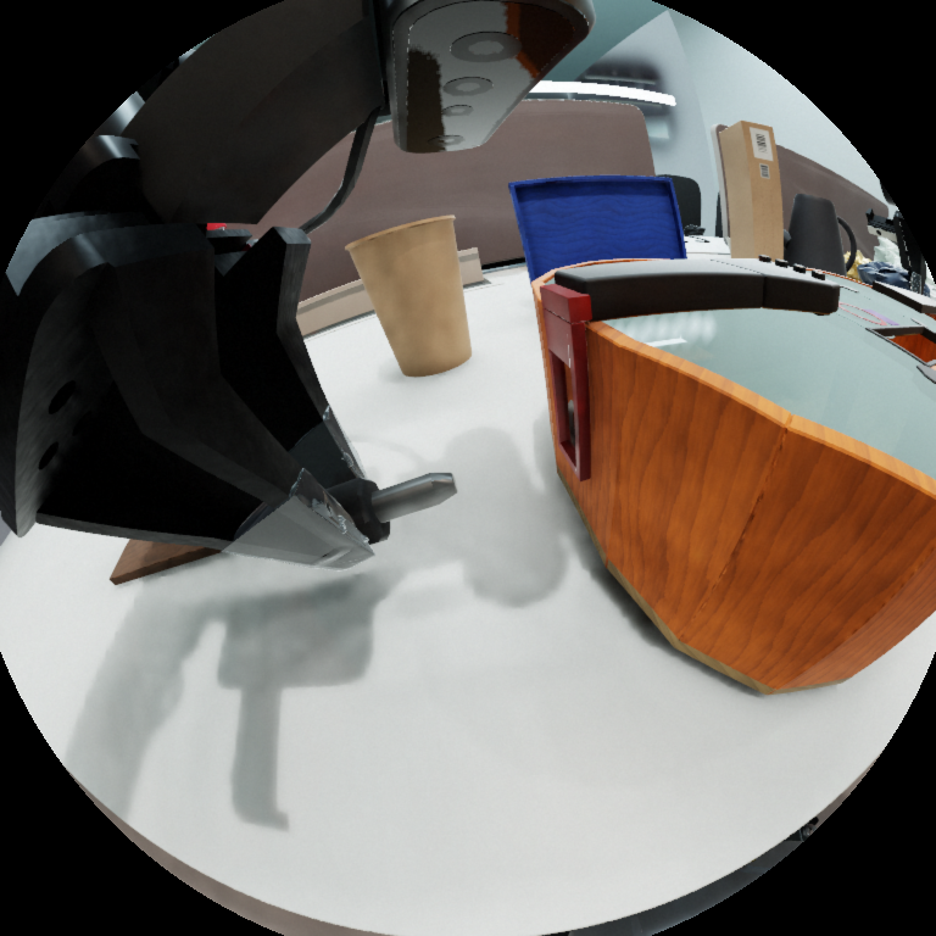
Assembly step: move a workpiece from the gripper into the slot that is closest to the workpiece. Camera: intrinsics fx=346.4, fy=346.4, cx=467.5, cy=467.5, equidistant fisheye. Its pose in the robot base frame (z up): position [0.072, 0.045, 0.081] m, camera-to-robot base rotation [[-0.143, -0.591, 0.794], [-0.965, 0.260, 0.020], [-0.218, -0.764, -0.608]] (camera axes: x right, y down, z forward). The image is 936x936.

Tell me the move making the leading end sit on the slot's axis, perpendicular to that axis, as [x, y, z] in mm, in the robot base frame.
[-0.4, 0.1, 12.3]
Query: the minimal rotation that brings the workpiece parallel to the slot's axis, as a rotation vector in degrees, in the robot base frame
[4, 0, 0]
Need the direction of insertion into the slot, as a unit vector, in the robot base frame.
[0.00, -1.00, 0.00]
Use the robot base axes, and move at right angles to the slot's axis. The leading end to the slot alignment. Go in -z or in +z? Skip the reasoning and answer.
+z
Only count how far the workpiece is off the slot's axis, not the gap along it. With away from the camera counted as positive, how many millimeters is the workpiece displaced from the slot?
7 mm
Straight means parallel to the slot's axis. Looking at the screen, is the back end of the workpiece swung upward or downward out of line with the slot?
downward
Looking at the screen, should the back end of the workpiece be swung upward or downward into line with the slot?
upward
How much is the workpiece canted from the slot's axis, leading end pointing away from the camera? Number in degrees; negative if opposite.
-2
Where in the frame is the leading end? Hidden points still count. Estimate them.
(455, 482)
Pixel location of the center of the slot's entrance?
(565, 410)
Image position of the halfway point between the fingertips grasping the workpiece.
(361, 538)
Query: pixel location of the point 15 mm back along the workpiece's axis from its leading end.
(399, 500)
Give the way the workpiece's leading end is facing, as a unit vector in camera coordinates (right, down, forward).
[0.95, -0.32, -0.06]
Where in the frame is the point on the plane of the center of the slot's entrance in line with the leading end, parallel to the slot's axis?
(567, 451)
